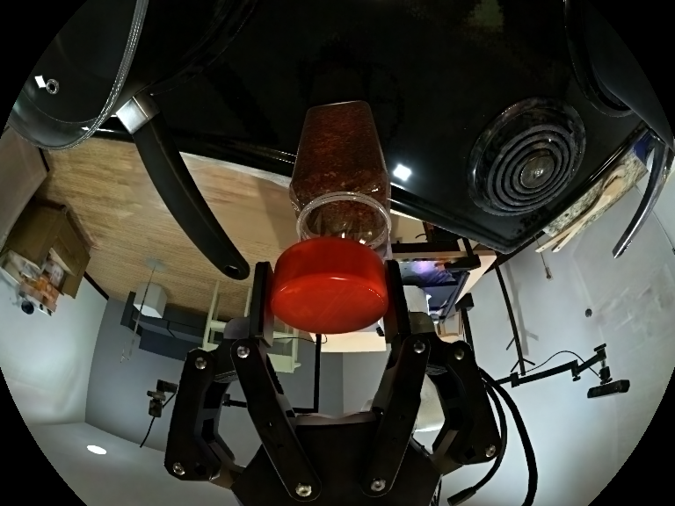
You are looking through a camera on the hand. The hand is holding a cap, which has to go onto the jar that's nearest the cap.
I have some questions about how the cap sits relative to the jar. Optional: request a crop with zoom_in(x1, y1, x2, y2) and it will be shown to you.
zoom_in(240, 170, 450, 380)
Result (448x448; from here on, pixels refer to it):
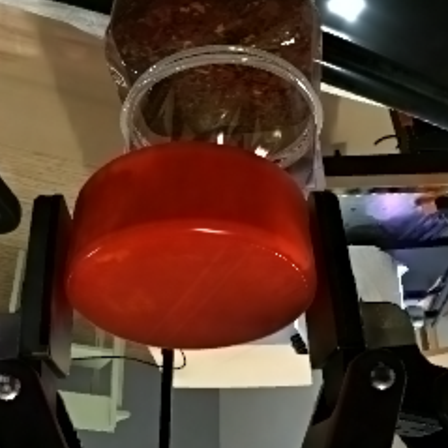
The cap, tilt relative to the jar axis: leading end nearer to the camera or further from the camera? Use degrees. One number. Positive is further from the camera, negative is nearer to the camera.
9
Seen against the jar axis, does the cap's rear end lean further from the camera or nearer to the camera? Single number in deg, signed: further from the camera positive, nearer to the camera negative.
-9
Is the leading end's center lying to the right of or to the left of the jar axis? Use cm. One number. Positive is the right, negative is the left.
-0.8
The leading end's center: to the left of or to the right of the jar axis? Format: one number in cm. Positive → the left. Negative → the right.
0.8
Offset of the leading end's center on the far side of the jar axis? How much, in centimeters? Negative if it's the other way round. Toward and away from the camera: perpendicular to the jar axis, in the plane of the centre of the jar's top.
0.2
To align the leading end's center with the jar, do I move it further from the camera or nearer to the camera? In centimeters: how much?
Nearer, 0.2 cm
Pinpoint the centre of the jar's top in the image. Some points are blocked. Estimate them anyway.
(223, 194)
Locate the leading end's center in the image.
(190, 223)
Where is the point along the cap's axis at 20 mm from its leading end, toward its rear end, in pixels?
(189, 296)
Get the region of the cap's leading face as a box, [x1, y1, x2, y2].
[74, 139, 306, 282]
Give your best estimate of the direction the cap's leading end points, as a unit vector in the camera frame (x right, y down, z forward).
[-0.02, -0.74, 0.67]
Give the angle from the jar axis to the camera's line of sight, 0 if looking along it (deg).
58°
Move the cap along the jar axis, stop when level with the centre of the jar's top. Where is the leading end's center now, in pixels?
(190, 198)
